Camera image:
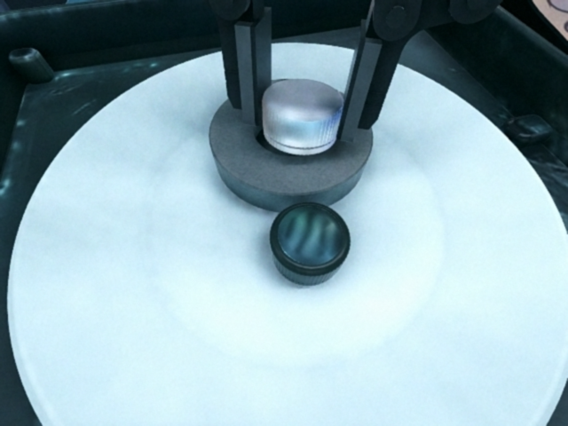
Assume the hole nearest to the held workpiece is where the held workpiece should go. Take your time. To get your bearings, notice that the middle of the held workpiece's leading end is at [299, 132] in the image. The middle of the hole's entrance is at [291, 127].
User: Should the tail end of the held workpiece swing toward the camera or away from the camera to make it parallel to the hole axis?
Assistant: Toward

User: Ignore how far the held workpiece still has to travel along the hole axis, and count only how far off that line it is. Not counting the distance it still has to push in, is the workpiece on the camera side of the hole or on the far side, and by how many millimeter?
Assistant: On the camera side, 6 mm.

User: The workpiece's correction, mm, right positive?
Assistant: -4 mm

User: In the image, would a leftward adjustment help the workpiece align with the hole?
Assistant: Yes

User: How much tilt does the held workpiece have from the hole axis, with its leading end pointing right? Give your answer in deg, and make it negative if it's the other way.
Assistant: -1

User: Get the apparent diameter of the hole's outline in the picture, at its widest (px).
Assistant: 76

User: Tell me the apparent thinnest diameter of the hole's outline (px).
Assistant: 53

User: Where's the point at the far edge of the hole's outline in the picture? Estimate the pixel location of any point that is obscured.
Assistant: [292, 102]

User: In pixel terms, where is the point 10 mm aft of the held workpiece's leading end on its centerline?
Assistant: [302, 111]

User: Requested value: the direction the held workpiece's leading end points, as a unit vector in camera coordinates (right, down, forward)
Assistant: [-0.05, 0.65, 0.76]

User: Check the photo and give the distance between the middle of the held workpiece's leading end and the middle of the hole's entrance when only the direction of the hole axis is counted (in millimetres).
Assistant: 3

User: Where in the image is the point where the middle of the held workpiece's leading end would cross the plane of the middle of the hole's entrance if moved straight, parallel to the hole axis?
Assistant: [299, 137]

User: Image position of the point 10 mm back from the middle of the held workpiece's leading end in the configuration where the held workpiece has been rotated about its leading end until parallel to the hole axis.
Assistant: [301, 114]
